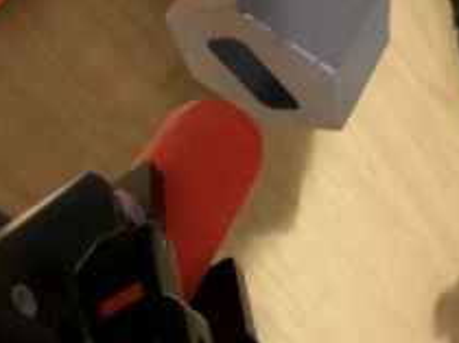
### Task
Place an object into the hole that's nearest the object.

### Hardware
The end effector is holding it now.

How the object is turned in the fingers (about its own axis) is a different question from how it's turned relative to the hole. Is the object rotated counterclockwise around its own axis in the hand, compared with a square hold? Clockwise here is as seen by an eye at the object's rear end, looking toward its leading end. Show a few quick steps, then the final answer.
Across its leading end, its midline runs from (216, 95) to (255, 129)
Square in the fingers, that would run from (218, 95) to (253, 129)
So it's rolled about 7° counterclockwise
Answer: yes
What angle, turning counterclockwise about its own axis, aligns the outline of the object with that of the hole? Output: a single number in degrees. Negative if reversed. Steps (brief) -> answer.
Across its leading end, its midline runs from (216, 95) to (255, 129)
Matched to the hole, that would run from (219, 95) to (252, 129)
So it's rolled about 10° counterclockwise
Answer: -10
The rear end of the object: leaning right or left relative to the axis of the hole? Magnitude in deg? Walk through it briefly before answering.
Leading end at (236, 113)
50 mm back along its center line: (159, 233)
If it were straight, that would be at (163, 235)
The difference has a component of 4.3 px left
At about 3.04 px/mm, that's 4.3 / 3.04 = 1.4 mm
Its rear end leans asin(1.4 / 50) = 2° that way, so its leading end points right
Answer: 2 degrees left
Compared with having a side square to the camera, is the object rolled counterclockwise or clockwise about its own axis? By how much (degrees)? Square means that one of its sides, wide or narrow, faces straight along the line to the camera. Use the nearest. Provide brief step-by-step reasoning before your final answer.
Across its leading end, its midline runs from (216, 95) to (255, 129)
Square to the camera, that would run from (212, 98) to (259, 128)
So it's rolled about 24° clockwise
Answer: 24 degrees clockwise
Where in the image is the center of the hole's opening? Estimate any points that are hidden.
(253, 75)
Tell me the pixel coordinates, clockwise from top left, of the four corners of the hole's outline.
(200, 40), (238, 36), (305, 110), (266, 109)
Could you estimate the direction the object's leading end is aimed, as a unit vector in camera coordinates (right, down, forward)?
[0.52, -0.82, 0.25]
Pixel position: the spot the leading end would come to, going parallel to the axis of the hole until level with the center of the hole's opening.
(253, 83)
